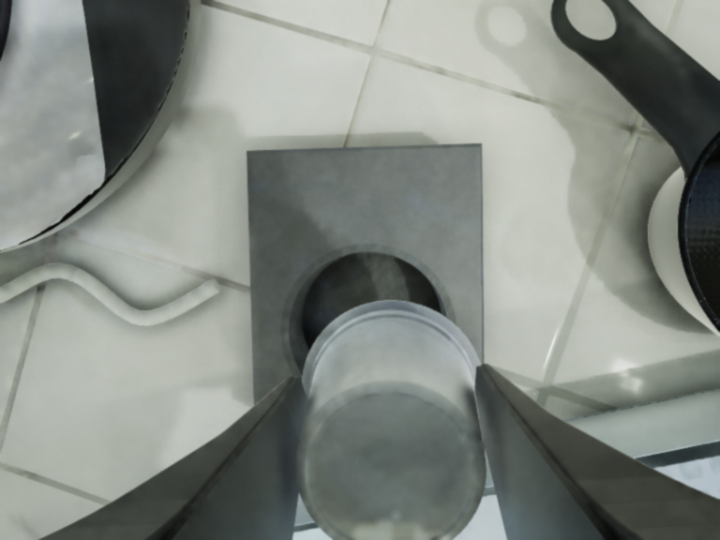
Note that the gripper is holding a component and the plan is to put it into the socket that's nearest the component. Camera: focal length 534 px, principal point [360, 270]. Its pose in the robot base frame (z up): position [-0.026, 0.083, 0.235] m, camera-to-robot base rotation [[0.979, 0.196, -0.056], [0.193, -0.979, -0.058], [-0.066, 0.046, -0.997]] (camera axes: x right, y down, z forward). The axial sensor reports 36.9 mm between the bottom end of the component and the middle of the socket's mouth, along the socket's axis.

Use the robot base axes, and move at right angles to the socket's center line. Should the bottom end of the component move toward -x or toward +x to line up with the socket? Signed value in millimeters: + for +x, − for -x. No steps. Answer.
-11
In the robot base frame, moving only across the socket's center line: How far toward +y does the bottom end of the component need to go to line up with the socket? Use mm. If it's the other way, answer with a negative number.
+8
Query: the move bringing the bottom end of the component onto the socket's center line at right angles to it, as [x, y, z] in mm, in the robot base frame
[-10.6, 8.4, 0.0]
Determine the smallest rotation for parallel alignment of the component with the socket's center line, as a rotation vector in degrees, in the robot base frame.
[-6, -1, 0]
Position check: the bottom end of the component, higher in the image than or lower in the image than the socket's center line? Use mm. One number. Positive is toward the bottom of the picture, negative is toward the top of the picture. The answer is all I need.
+10
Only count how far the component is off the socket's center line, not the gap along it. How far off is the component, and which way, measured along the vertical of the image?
10 mm toward the bottom
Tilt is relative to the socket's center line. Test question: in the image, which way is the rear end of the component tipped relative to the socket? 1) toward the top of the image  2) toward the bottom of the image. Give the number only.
2
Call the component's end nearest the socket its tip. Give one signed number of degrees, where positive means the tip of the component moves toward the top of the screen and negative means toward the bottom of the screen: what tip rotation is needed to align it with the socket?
-6
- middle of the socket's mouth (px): [367, 331]
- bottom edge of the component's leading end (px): [391, 474]
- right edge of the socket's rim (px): [448, 332]
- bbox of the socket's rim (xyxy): [288, 251, 448, 410]
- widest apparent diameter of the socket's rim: 160 px
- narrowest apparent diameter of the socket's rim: 157 px
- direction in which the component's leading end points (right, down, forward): [0.07, -0.14, 0.99]
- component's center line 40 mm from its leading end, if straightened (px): [390, 440]
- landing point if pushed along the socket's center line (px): [392, 361]
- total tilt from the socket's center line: 6°
